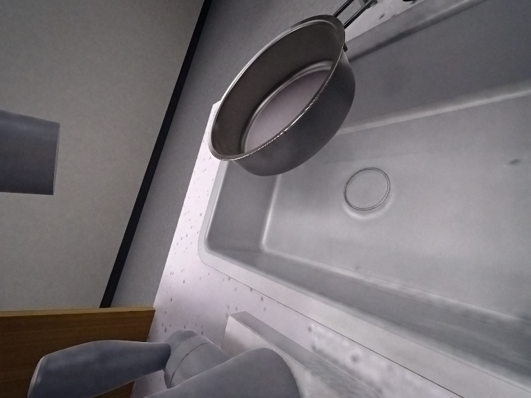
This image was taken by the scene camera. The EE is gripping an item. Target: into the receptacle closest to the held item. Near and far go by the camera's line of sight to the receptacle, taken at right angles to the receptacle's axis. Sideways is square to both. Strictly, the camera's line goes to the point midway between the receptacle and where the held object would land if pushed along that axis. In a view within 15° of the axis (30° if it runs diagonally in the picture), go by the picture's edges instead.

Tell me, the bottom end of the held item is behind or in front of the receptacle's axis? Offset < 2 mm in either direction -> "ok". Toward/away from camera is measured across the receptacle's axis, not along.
behind
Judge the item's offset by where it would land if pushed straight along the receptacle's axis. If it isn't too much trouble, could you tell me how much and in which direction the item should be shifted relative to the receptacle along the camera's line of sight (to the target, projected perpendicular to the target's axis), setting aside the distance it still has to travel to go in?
25.9 mm toward the camera
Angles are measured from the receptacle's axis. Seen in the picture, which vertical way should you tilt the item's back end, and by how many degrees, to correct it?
Down, 7.9°
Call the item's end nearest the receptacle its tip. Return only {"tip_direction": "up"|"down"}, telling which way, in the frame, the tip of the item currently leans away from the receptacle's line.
{"tip_direction": "down"}
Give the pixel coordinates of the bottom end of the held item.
(290, 120)
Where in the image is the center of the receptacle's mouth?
(317, 162)
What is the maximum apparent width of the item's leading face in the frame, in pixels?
138 px
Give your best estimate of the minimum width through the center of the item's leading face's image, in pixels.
74 px
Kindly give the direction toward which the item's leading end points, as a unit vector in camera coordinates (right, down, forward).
[0.63, 0.41, 0.66]
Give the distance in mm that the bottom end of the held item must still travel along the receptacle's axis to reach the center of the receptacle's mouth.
19.0 mm
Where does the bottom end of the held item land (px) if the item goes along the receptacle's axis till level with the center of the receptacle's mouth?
(306, 134)
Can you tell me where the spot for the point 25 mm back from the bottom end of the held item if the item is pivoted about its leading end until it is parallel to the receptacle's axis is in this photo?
(263, 99)
